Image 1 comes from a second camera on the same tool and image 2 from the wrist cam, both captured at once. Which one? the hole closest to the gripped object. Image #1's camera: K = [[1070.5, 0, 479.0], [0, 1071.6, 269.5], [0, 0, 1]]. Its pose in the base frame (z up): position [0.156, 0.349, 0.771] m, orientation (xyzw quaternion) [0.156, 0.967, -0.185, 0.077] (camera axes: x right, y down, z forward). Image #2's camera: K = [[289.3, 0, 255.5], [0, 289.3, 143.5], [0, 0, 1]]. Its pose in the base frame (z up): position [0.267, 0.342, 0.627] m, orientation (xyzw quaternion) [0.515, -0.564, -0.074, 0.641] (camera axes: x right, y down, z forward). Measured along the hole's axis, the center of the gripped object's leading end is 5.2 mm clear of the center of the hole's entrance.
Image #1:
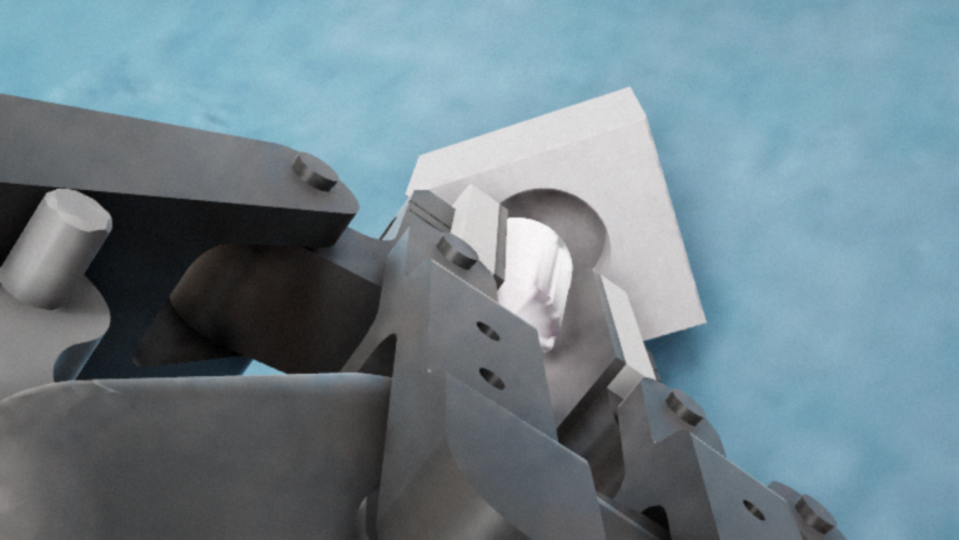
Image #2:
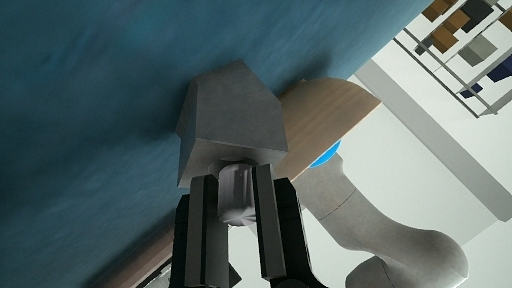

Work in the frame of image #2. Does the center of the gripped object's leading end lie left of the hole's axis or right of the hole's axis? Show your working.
Leading end at [240, 177], hole at [234, 169]
Gap along the axis ≈ 5.2 mm
Pushed straight in, it lands at [239, 165]
Its miss has a component of 5.3 px right
Scale that way ≈ 2.41 px/mm
Offset = 5.3 / 2.41 = 2.2 mm
So: right
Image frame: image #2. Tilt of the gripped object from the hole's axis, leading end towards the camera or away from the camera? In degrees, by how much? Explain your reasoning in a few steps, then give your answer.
Leading end at [240, 177]
10 mm back along its center line: [239, 198]
If it were straight, that would be at [241, 200]
The difference has a component of 1.8 px towards the camera
At about 1.03 px/mm, that's 1.8 / 1.03 = 1.7 mm
Its back end leans asin(1.7 / 10) = 10° that way, so its leading end points away from the camera
So: away, 10°
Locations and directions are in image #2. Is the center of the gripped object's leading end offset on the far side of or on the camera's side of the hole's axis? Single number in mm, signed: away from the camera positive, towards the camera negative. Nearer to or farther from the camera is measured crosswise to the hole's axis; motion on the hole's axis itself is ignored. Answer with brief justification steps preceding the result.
Image #2: leading end at [240, 177], hole at [234, 169]
Image #1: leading end at [518, 266], hole at [542, 253]
Let g be the gap along the axis, d the offset away from image #2's camera, and s the offset to the right in image #2
s ≈ 2.2 mm
In image #2 it looks 3.0 mm out along the axis: 0.88 g + 0.48 d = 3.0
In image #1 it looks -4.0 mm across the axis (right is positive): 0.83 d - 0.56 s = -4.0
Solving: g = 5.2 mm, d = -3.3 mm
So: -3.3
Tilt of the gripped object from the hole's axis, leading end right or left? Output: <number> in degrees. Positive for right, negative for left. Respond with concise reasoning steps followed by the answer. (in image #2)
Leading end at [240, 177]
10 mm back along its center line: [239, 198]
If it were straight, that would be at [241, 200]
The difference has a component of 1.6 px left
At about 2.64 px/mm, that's 1.6 / 2.64 = 0.6 mm
Its back end leans asin(0.6 / 10) = 3° that way, so its leading end points right
So: 3
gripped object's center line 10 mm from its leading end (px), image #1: [511, 297]
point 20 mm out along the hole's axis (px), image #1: [545, 298]
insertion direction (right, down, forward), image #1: [0.03, -0.34, 0.94]
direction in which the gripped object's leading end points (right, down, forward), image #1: [0.13, -0.48, 0.87]
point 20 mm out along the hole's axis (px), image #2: [236, 216]
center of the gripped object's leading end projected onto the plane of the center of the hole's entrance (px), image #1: [518, 255]
